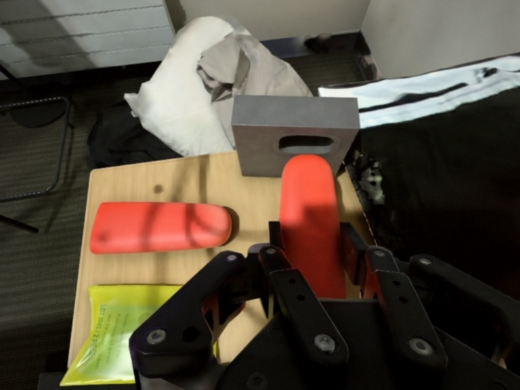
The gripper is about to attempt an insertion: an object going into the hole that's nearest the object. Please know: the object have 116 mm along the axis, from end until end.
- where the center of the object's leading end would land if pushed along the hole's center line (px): (305, 146)
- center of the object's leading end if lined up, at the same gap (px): (305, 155)
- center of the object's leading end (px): (305, 157)
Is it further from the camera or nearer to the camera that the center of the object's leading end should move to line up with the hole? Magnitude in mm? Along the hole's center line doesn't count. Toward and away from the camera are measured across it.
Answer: nearer, 1.7 mm
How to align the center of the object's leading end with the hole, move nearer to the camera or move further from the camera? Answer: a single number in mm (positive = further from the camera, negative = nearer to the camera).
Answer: -1.7
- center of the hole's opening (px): (305, 145)
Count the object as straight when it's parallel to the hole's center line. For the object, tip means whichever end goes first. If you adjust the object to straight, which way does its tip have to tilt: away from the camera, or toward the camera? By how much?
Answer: Away from the camera, 8 degrees
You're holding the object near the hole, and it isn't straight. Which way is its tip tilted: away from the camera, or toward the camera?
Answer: toward
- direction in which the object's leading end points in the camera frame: [0.01, -0.97, 0.25]
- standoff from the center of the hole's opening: 8.7 mm
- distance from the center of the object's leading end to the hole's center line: 1.7 mm
